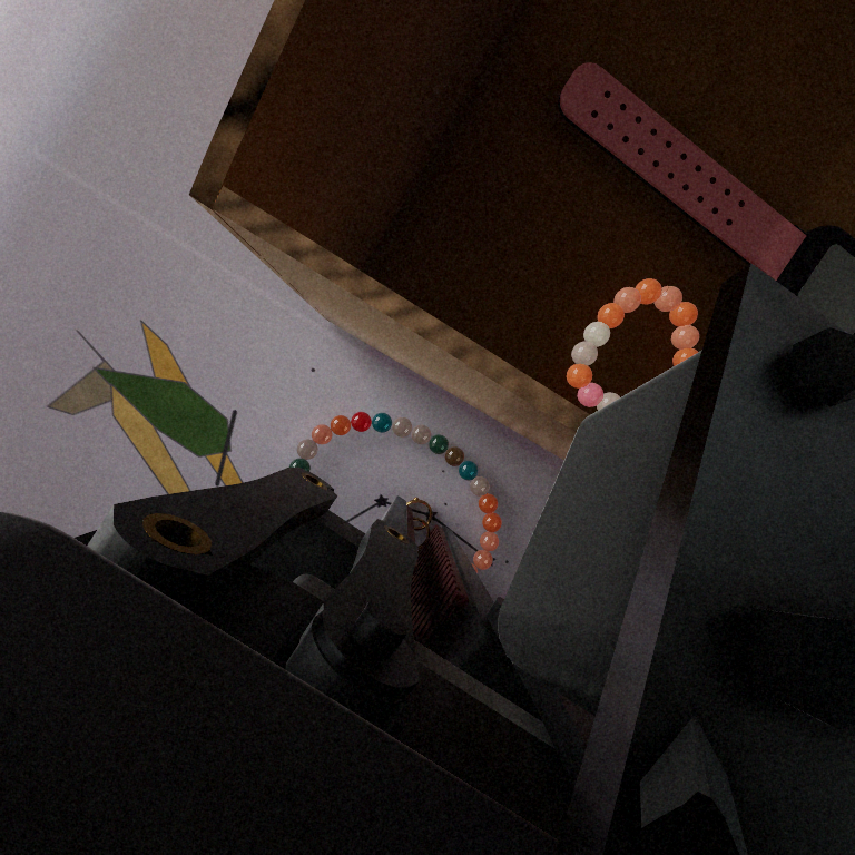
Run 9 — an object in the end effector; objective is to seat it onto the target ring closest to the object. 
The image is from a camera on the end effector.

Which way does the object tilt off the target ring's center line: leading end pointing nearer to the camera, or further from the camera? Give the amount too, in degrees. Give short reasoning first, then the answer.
Leading end at (414, 533)
10 mm back along its center line: (416, 539)
If it were straight, that would be at (416, 542)
The difference has a component of 3.3 px nearer to the camera
At about 2.68 px/mm, that's 3.3 / 2.68 = 1.2 mm
Its back end leans asin(1.2 / 10) = 7° that way, so its leading end points further from the camera
So: further, 7 degrees

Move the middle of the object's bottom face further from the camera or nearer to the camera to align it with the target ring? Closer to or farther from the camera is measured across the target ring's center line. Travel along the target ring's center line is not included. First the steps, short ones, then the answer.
Leading end at (414, 533), target ring at (416, 514)
Gap along the axis ≈ 5.2 mm
Pushed straight on, it lands at (414, 528)
Its miss has a component of 13.5 px further from the camera
Scale that way ≈ 2.45 px/mm
Offset = 13.5 / 2.45 = 5.5 mm
So: nearer

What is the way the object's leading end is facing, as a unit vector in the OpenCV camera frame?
[-0.08, 0.04, 1.00]

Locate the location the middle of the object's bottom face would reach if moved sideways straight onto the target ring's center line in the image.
(417, 518)
